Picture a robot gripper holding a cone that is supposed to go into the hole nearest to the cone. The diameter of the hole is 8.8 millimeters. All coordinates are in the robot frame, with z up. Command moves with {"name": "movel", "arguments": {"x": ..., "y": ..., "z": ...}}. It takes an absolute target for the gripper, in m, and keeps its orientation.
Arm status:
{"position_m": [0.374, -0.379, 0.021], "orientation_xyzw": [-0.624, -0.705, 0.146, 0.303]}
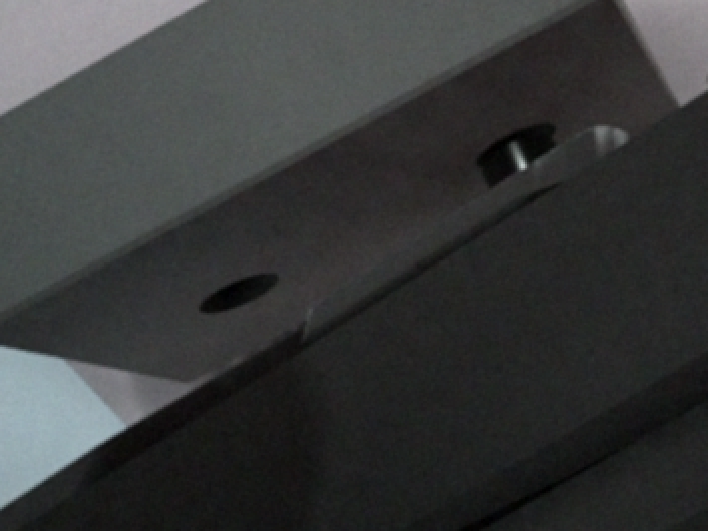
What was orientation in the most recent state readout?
[-0.624, -0.705, 0.146, 0.303]
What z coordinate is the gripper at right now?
0.021
